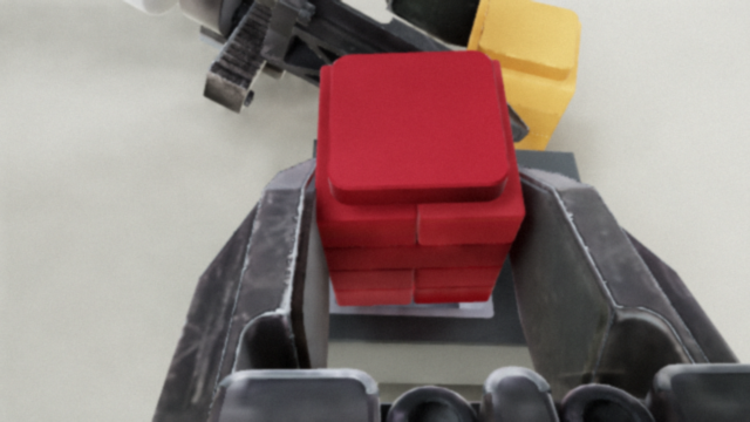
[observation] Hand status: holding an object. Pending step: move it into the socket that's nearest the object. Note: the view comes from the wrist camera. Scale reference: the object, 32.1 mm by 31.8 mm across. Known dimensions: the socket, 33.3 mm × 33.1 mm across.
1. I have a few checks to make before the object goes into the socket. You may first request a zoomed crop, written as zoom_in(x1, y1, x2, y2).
zoom_in(230, 30, 610, 410)
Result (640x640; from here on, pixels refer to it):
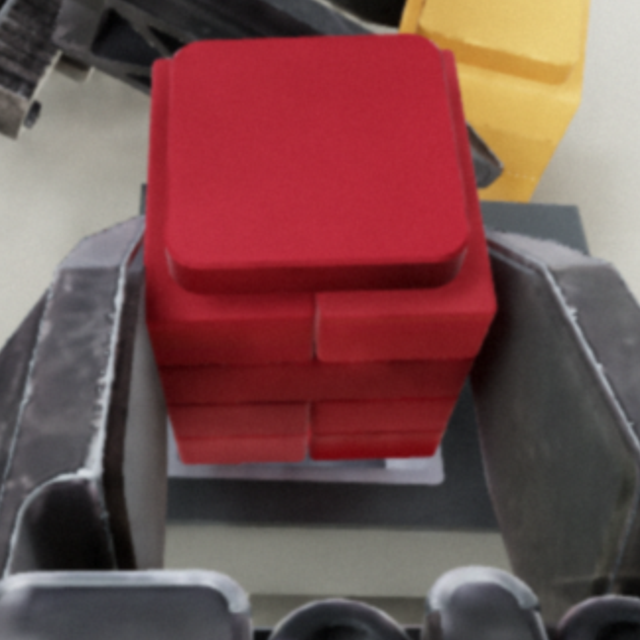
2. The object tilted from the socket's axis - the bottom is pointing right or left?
Right
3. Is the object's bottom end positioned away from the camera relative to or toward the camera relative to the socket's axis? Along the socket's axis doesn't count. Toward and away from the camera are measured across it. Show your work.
Bottom at (301, 348), socket at (298, 355)
Gap along the axis ≈ 6.0 mm
Pushed straight in, it lands at (296, 370)
Its miss has a component of 15.0 px toward the camera
Scale that way ≈ 6.2 px/mm
Offset = 15.0 / 6.2 = 2.4 mm
Answer: Toward
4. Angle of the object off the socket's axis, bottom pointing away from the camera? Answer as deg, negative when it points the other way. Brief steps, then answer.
If it were straight, the object would be seen about 31° from end-on
It's seen about 26° from end-on
Its top leans 31 - 26 = 5° toward the camera, so its bottom points away from the camera
Answer: 5
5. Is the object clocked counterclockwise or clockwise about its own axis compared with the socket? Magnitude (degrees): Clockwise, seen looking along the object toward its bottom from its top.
1° counterclockwise
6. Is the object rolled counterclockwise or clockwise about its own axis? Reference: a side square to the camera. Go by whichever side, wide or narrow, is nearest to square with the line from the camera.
Counterclockwise
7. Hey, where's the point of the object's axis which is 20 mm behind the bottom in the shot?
(305, 271)
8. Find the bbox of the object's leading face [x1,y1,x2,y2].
[180, 245, 436, 465]
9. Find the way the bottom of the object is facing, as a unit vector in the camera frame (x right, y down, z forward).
[0.03, 0.49, 0.87]
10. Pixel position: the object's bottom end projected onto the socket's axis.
(304, 333)
